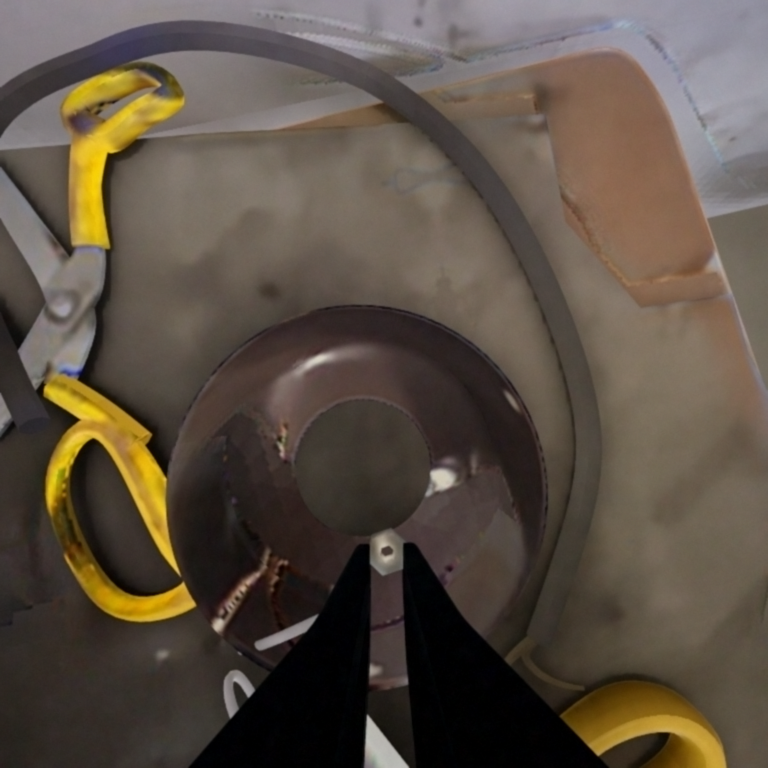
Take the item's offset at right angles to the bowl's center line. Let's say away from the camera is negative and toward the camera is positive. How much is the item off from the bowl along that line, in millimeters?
-14.1 mm
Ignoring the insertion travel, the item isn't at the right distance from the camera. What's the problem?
It's too far from the camera.
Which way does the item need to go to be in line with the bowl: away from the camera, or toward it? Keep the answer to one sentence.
It needs to go toward the camera.
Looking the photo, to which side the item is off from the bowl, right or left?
Right
